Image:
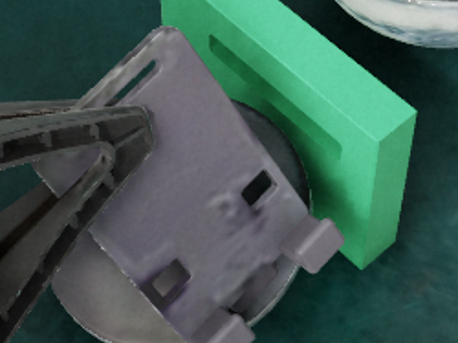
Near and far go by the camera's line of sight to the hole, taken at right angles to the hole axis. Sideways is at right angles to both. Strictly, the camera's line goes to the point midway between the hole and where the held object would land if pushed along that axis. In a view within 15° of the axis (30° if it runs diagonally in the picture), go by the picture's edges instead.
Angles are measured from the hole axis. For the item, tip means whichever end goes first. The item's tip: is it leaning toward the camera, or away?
toward
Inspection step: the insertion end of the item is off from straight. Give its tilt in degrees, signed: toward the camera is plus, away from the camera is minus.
12°
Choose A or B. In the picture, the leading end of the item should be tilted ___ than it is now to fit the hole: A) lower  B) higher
A
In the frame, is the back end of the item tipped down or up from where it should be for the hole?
down
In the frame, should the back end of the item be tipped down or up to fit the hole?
up
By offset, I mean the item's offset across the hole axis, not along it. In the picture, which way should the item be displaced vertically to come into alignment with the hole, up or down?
Up
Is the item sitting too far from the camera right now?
Yes
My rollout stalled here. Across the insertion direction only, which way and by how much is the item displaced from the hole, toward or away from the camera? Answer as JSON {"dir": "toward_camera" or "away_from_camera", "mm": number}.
{"dir": "away_from_camera", "mm": 5.9}
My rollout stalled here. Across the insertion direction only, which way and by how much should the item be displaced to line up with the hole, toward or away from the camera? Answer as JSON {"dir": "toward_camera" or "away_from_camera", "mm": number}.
{"dir": "toward_camera", "mm": 5.9}
